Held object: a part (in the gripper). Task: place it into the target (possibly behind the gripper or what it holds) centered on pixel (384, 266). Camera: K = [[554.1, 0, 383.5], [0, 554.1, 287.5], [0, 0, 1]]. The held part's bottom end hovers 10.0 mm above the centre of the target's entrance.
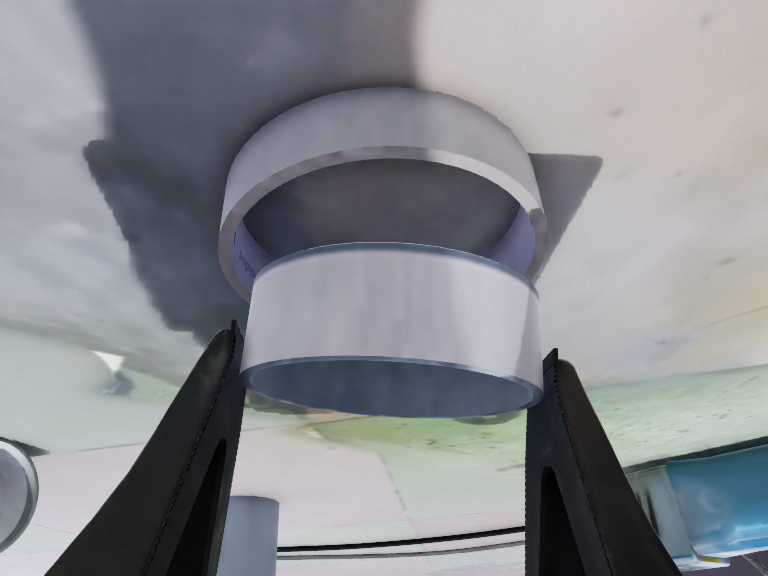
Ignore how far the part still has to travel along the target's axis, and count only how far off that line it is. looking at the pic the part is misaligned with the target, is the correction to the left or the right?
to the left
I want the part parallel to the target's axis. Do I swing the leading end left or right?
left
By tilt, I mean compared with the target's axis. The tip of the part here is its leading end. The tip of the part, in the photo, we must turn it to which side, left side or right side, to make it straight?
left
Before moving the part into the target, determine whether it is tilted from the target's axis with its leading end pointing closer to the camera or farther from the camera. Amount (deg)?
closer, 10.2 degrees
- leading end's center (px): [395, 303]
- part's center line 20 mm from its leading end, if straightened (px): [400, 390]
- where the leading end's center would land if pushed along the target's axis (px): [392, 265]
